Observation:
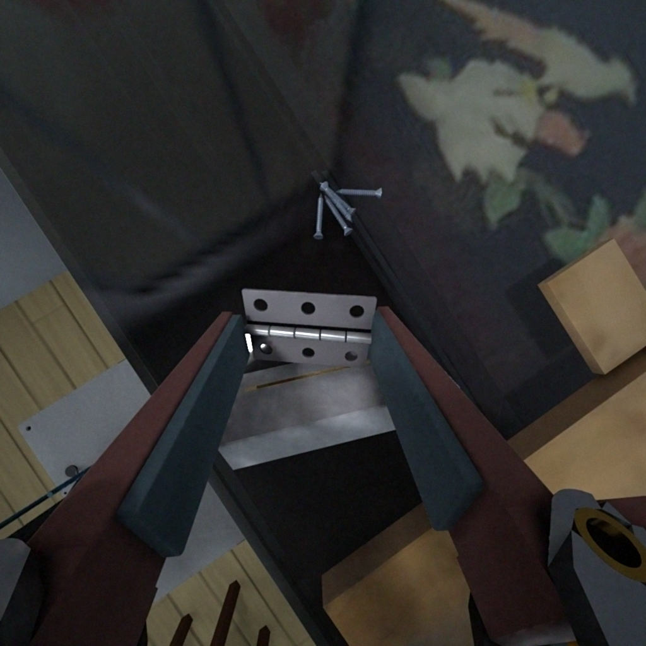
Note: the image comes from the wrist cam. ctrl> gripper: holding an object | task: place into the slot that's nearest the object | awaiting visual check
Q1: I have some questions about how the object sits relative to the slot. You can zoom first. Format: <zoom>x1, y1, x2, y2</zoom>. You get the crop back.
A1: <zoom>200, 230, 410, 440</zoom>
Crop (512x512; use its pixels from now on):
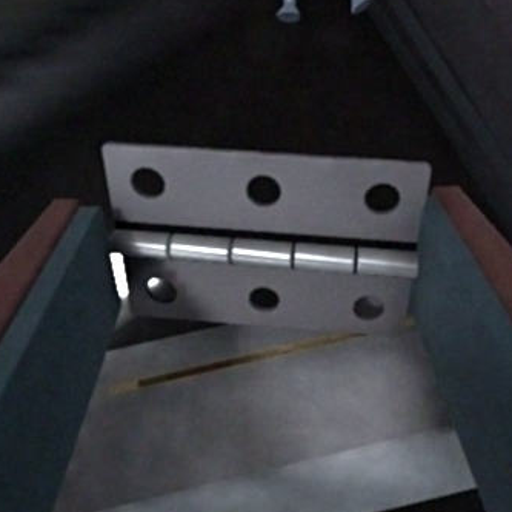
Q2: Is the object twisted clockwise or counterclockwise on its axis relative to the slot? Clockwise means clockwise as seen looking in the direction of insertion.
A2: Clockwise
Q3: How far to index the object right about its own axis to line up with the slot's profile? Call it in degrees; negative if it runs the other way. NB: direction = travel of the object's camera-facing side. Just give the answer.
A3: 14
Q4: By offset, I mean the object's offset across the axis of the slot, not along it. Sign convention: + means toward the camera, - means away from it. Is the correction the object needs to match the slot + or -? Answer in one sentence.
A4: The correction is +.
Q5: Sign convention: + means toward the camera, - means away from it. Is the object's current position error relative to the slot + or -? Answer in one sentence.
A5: The error is -.
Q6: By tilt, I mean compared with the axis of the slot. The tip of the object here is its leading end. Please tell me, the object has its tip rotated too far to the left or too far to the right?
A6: Too far to the left.
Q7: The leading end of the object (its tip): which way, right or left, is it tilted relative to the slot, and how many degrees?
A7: Left, 11°
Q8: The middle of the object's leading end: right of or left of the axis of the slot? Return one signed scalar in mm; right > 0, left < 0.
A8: 0.2
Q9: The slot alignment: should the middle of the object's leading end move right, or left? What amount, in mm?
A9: Left, 0.2 mm
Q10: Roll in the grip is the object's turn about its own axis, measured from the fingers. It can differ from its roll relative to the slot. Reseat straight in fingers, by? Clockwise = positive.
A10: -9°
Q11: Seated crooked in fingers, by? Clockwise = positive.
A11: +9°
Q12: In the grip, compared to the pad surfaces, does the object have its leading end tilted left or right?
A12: Left
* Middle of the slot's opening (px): (271, 353)
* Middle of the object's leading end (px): (264, 324)
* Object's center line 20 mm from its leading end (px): (264, 228)
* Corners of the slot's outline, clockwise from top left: (137, 380), (399, 319), (403, 326), (136, 388)
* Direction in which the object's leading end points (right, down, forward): [-0.03, 0.86, 0.52]
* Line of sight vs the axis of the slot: 46°
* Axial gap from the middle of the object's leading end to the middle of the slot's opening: 6.5 mm
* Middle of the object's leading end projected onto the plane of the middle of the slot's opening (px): (271, 350)
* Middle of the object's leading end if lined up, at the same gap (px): (264, 327)
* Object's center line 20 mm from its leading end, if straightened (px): (240, 230)
